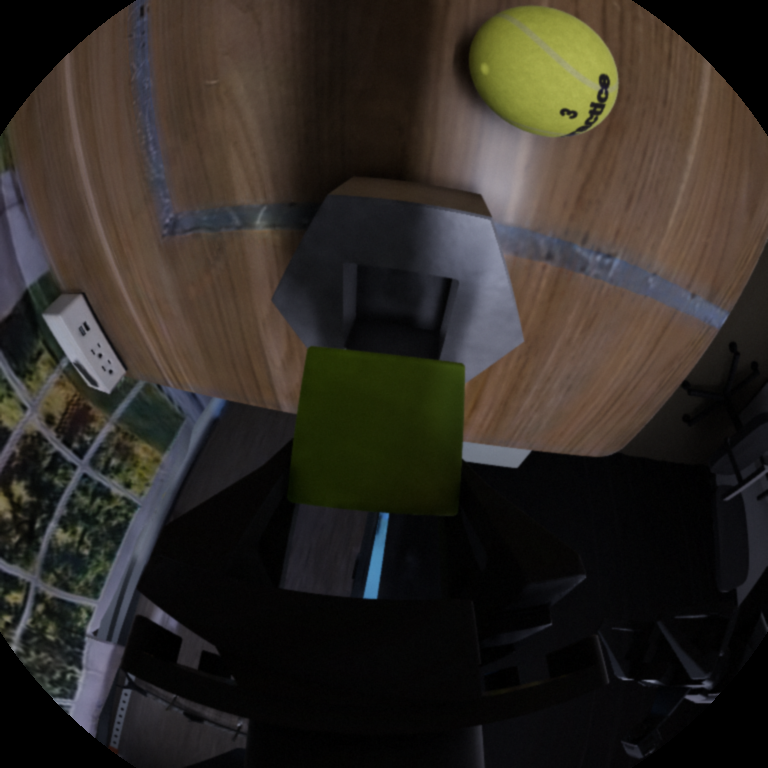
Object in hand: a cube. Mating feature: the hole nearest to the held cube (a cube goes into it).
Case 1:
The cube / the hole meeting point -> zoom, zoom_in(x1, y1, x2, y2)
zoom_in(190, 180, 590, 580)
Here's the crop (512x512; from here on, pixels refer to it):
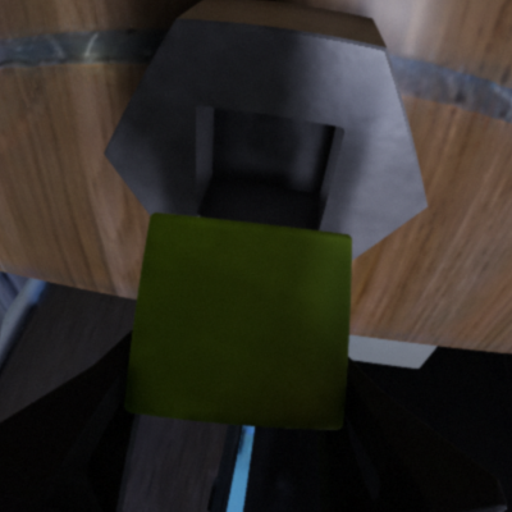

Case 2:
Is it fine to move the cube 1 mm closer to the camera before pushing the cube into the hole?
No. That move goes the wrong way. Tilt the cube's tail end 8 deg left and 26 deg closer to the camera, pivoting on its leading end. Turn it 4 deg counterclockwise, as seen from its tail end. Move the cube 1 mm farther from the camera. Then slide it straight in.

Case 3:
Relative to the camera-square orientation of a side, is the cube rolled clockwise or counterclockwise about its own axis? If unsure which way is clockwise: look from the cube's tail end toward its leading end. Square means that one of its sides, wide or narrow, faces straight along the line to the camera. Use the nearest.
clockwise
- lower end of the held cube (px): [245, 250]
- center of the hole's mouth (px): [262, 175]
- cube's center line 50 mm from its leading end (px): [231, 400]
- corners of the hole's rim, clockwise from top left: [195, 105], [345, 128], [317, 236], [196, 215]
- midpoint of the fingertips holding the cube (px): [235, 346]
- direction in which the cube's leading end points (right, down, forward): [0.09, -0.96, 0.26]
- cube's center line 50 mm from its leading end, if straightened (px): [213, 385]
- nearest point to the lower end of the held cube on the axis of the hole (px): [244, 252]
